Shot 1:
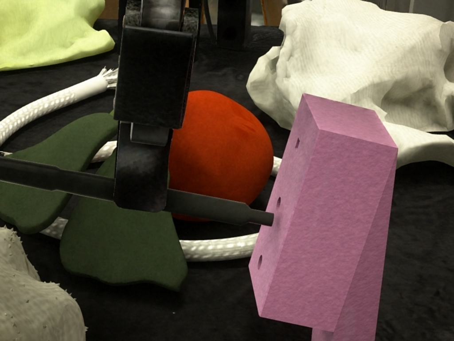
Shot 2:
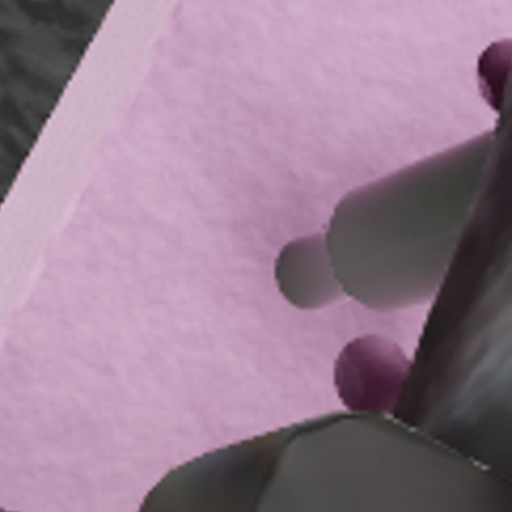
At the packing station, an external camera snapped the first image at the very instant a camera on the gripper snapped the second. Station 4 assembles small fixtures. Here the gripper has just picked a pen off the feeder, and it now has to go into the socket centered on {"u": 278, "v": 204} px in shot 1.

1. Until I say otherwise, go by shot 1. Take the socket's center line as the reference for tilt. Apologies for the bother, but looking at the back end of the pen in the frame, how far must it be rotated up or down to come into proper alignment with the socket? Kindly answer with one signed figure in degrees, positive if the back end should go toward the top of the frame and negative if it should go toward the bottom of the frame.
+2°
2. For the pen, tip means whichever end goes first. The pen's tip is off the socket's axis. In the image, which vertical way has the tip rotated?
Up
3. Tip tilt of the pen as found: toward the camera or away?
As found, the tip is tilted 4° toward the camera.
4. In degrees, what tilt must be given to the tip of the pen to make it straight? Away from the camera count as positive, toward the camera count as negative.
+4°
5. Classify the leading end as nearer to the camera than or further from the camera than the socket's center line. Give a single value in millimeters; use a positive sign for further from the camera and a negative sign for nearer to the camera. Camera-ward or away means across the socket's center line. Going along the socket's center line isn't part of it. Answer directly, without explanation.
-7.4
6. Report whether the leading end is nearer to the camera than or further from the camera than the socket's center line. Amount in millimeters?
7.4 mm nearer
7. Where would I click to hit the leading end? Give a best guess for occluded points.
(272, 219)
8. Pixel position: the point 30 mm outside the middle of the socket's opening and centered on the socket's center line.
(213, 189)
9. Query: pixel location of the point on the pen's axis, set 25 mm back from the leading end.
(216, 209)
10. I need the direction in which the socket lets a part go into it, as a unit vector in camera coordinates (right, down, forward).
[0.96, 0.22, 0.17]
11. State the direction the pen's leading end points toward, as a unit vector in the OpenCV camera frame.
[0.98, 0.19, 0.11]
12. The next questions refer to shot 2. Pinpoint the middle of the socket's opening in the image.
(373, 377)
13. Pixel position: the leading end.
(309, 273)
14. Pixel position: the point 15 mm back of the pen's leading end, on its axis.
(399, 241)
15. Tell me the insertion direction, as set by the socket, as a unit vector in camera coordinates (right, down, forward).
[-0.43, 0.23, 0.87]
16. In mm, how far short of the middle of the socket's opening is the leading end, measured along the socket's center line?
2.7 mm
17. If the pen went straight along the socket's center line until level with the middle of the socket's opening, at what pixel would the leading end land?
(296, 277)
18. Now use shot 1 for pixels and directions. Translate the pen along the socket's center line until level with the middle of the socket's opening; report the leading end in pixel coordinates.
(278, 221)
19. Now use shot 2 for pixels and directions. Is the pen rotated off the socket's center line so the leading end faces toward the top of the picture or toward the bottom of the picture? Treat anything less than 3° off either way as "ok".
ok
